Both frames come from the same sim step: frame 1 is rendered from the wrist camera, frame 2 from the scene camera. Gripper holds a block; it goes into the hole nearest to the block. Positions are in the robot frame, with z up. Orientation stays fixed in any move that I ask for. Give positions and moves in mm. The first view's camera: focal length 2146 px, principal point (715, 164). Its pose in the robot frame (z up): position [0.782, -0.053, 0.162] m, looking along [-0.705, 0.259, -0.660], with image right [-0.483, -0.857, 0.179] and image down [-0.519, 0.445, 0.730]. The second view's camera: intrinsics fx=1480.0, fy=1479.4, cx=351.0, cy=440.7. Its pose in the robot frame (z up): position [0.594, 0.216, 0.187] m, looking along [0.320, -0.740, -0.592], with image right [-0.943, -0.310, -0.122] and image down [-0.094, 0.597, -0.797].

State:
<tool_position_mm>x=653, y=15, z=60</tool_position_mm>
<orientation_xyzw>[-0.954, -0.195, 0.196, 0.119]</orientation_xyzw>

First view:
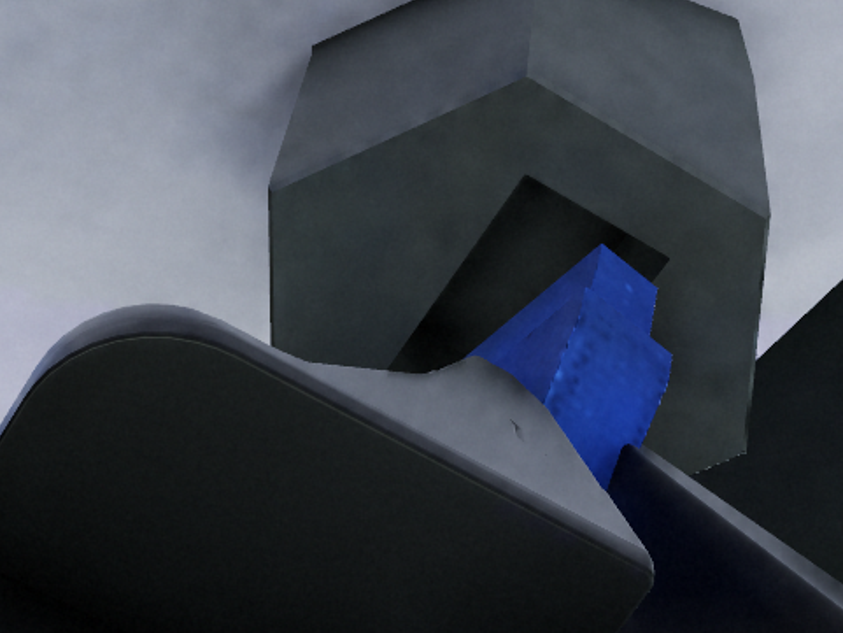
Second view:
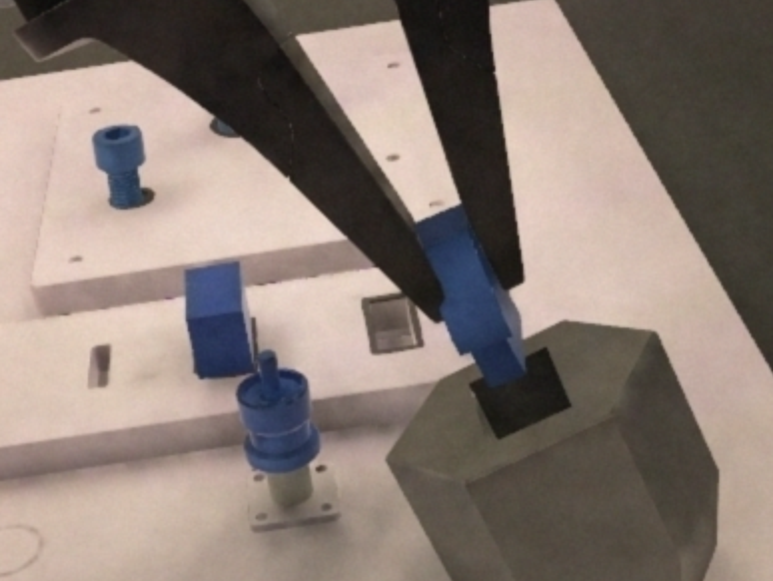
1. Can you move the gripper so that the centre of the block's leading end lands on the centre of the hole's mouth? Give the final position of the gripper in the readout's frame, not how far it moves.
x=650, y=21, z=55
